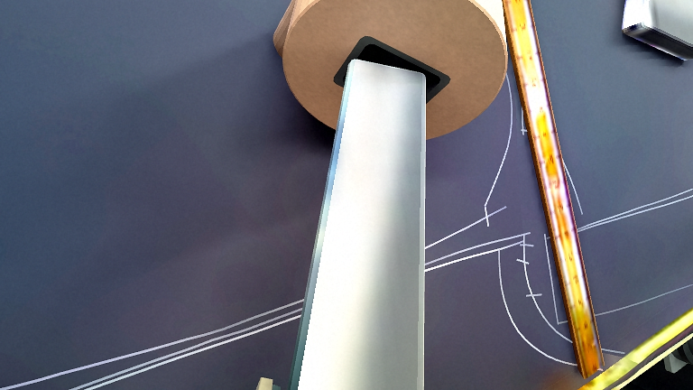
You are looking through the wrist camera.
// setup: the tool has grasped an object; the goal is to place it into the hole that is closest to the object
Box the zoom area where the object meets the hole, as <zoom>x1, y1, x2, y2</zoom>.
<zoom>210, 0, 590, 380</zoom>
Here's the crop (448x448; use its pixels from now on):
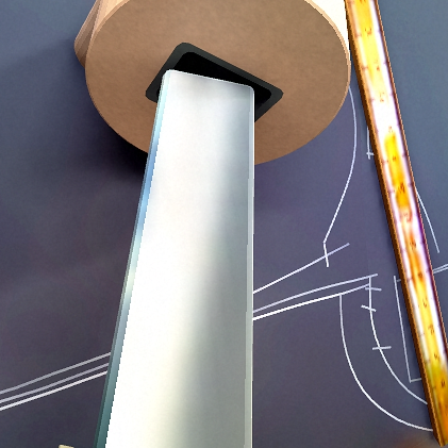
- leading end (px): [203, 99]
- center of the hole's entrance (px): [212, 94]
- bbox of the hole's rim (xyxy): [153, 49, 275, 131]
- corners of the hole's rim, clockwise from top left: [187, 49], [275, 93], [233, 131], [153, 96]
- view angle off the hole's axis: 46°
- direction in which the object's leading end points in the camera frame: [0.12, -0.81, 0.57]
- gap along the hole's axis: 5.4 mm
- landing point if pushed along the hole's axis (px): [204, 90]
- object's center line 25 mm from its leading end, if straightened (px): [199, 142]
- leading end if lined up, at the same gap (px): [211, 103]

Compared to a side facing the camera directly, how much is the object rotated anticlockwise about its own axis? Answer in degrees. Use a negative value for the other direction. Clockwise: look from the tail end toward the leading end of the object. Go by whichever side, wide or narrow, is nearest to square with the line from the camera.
-8

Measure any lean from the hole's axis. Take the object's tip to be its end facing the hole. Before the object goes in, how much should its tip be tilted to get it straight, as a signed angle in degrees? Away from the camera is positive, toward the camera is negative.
-8°

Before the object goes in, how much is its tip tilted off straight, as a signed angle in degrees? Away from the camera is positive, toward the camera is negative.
+8°

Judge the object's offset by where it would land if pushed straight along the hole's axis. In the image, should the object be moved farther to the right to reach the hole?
Yes

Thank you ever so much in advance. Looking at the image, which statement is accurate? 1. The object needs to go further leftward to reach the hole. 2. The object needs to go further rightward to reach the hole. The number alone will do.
2

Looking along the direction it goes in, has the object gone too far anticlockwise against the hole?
Yes

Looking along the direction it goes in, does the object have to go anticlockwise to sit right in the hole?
No

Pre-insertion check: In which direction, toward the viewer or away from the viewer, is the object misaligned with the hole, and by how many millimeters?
Toward the viewer, 2.1 mm

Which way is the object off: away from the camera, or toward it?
toward
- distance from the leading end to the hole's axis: 4.4 mm
